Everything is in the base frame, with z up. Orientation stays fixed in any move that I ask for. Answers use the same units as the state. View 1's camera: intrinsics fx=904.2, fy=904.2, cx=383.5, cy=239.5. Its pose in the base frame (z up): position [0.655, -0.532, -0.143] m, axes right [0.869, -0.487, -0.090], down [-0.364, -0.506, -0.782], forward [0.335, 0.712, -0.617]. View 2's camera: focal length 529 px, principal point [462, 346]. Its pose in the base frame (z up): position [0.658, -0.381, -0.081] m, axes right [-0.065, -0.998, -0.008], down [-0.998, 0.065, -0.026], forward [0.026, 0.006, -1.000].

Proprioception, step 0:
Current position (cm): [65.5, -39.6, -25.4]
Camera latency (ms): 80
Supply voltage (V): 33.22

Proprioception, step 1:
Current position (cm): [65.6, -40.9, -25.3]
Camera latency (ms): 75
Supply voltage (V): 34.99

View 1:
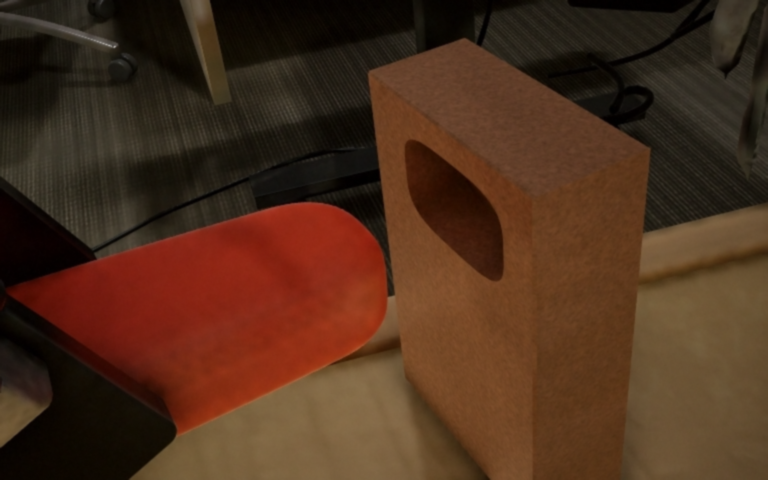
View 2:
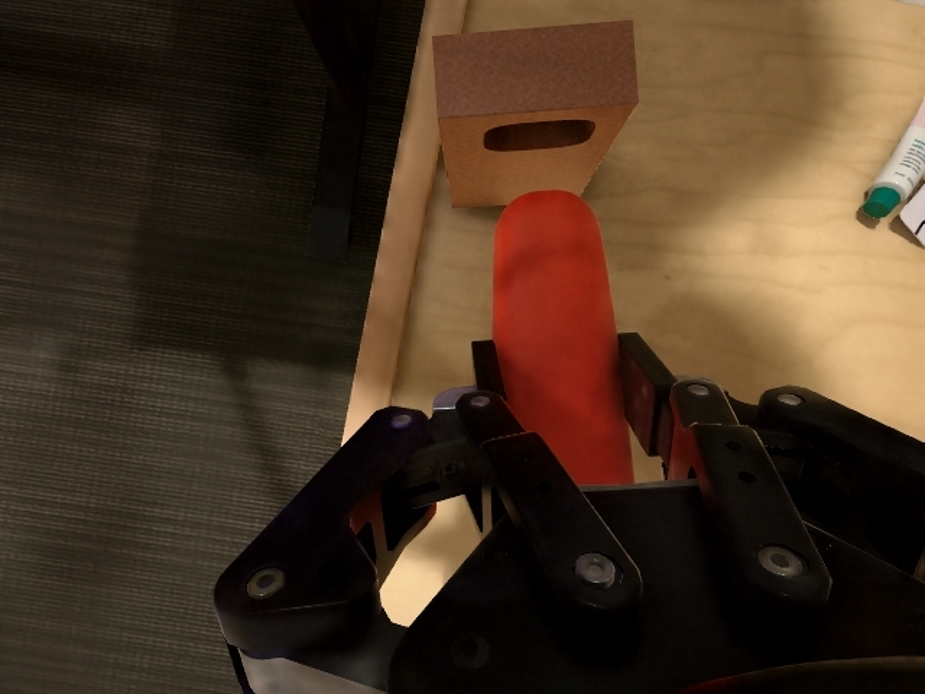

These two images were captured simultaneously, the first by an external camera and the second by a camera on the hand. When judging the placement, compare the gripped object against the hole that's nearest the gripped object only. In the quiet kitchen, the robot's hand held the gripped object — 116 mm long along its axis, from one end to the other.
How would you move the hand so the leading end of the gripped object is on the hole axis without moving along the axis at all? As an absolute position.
[65.6, -40.8, -25.0]
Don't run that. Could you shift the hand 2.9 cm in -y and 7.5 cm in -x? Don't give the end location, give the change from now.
[-7.5, -2.9, 0.0]
